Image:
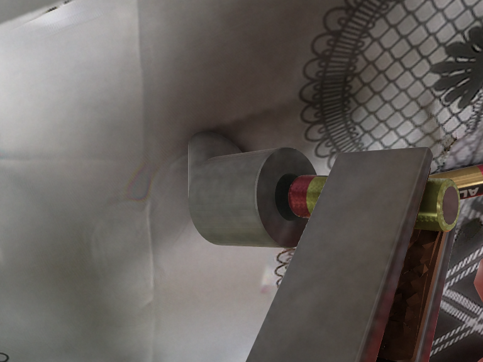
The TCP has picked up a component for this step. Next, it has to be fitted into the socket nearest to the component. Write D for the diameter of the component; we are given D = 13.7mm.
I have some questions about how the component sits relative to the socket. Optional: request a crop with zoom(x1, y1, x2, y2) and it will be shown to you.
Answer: zoom(220, 130, 340, 250)
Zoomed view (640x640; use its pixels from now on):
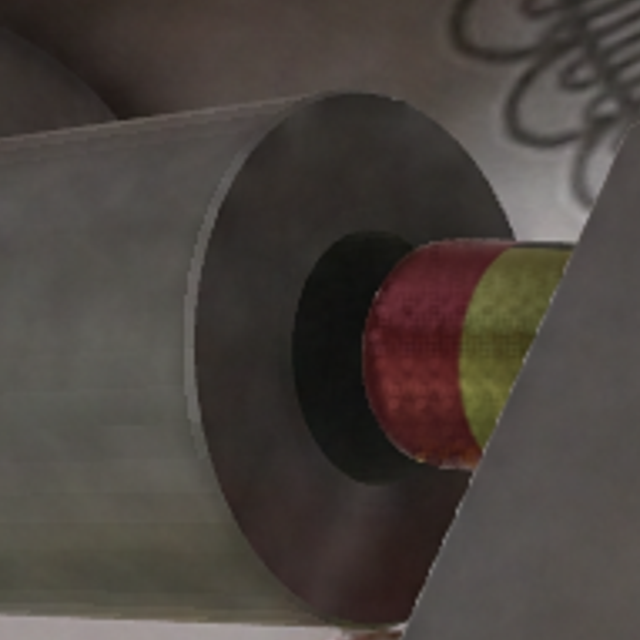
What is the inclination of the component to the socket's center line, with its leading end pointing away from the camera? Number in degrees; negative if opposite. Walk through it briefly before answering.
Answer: Leading end at (405, 350)
10 mm back along its center line: (541, 359)
If it were straight, that would be at (538, 343)
The difference has a component of 2.1 px away from the camera
At about 10.36 px/mm, that's 2.1 / 10.36 = 0.2 mm
Its rear end leans asin(0.2 / 10) = 1° that way, so its leading end points towards the camera
Answer: -1
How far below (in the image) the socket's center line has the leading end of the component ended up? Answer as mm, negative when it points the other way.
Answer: -0.3
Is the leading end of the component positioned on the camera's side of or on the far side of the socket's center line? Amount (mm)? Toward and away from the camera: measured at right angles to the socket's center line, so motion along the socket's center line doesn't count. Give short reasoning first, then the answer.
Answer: Leading end at (405, 350), socket at (377, 357)
Gap along the axis ≈ 6.8 mm
Pushed straight in, it lands at (321, 355)
Its miss has a component of 55.8 px towards the camera
Scale that way ≈ 10.3 px/mm
Offset = 55.8 / 10.3 = 5.4 mm
Answer: camera's side, 5.4 mm
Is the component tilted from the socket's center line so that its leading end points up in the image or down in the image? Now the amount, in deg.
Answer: up, 5°
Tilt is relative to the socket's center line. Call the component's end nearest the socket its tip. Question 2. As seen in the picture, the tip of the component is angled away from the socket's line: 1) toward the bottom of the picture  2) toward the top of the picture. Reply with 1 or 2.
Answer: 2
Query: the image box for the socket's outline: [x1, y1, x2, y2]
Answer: [292, 229, 458, 485]
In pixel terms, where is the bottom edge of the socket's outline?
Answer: (385, 485)
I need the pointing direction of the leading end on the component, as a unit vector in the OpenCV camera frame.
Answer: [-0.72, -0.03, 0.70]
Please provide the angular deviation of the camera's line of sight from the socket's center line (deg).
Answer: 50°
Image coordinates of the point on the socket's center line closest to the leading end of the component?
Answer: (461, 352)
